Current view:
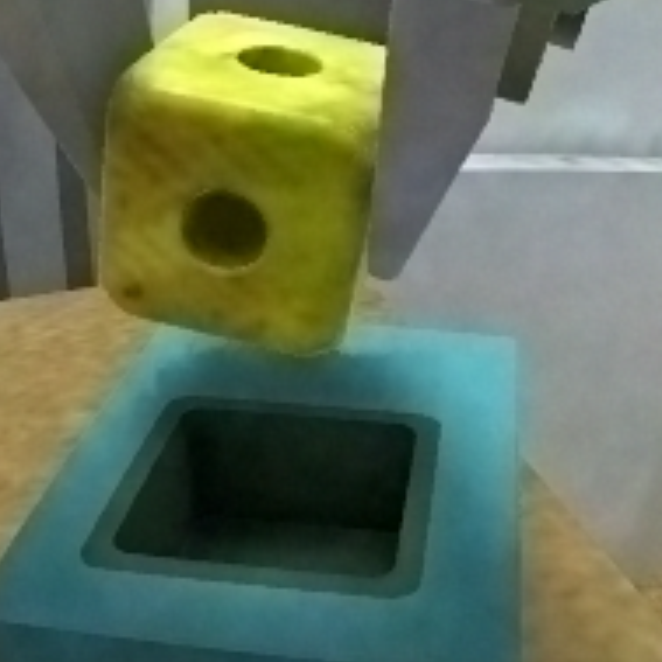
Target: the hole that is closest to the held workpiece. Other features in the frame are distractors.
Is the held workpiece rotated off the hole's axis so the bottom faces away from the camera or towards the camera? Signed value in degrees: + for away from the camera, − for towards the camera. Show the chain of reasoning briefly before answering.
If it were straight, the held workpiece would be seen about 68° from end-on
It's seen about 57° from end-on
Its rear end leans 68 - 57 = 11° towards the camera, so its bottom points away from the camera
Answer: +11
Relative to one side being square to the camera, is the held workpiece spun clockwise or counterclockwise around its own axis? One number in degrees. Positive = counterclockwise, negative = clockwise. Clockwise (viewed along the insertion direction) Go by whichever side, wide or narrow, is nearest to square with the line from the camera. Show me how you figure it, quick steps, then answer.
Across its bottom, its midline runs from [140, 254] to [355, 305]
Square to the camera, that would run from [133, 267] to [357, 292]
So it's rolled about 12° clockwise
Answer: -12
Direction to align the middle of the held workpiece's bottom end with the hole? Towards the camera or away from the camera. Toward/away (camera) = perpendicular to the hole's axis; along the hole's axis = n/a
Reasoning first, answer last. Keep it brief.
Bottom at [245, 278], hole at [275, 481]
Gap along the axis ≈ 21.7 mm
Pushed straight in, it lands at [249, 399]
Its miss has a component of 82.8 px away from the camera
Scale that way ≈ 3.35 px/mm
Offset = 82.8 / 3.35 = 24.7 mm
Answer: towards
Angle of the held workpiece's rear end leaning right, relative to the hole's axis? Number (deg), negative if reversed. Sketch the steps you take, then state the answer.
Bottom at [245, 278]
30 mm back along its center line: [273, 102]
If it were straight, that would be at [245, 90]
The difference has a component of 27.7 px right
At about 7.02 px/mm, that's 27.7 / 7.02 = 3.9 mm
Its rear end leans asin(3.9 / 30) = 7° that way, so its bottom points left
Answer: +7
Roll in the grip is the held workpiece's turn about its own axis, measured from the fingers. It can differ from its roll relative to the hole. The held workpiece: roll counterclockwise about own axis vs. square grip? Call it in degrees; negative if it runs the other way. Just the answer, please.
+2
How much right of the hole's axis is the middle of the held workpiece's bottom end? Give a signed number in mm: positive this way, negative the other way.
-3.4
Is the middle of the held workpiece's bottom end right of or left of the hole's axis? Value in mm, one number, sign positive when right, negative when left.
-3.4
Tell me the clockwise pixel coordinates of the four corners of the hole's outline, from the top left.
[186, 406], [418, 425], [393, 579], [106, 551]
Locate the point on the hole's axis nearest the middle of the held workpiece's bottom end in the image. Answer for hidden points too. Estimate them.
[270, 347]
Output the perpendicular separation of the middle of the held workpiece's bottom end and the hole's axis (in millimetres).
24.9 mm
